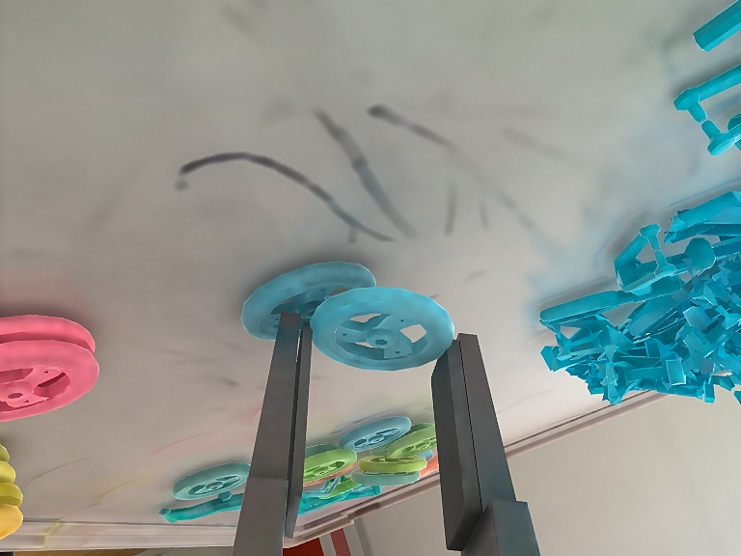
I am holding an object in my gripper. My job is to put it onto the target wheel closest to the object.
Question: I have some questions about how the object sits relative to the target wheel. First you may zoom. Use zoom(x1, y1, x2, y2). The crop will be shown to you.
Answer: zoom(170, 96, 630, 556)
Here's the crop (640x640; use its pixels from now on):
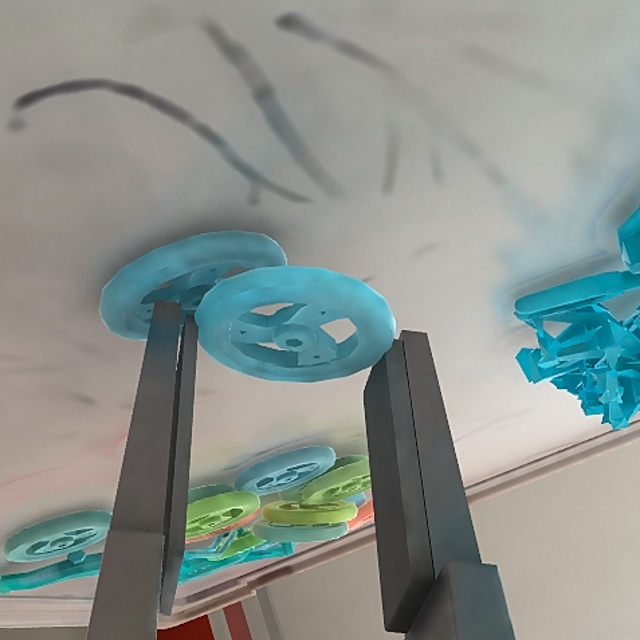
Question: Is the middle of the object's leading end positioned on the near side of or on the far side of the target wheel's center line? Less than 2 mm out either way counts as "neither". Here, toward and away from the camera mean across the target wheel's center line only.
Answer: neither
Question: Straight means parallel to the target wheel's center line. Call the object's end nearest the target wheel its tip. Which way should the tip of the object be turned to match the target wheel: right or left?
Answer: Left
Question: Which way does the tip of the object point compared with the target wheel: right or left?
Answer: Right
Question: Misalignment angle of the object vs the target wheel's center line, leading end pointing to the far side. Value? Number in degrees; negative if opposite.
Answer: 12
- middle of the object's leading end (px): [295, 314]
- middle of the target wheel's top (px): [198, 302]
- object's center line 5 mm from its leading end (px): [294, 342]
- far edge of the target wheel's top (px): [212, 333]
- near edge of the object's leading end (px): [287, 259]
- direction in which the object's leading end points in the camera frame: [0.04, -0.83, 0.56]
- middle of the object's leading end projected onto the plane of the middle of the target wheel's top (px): [279, 271]
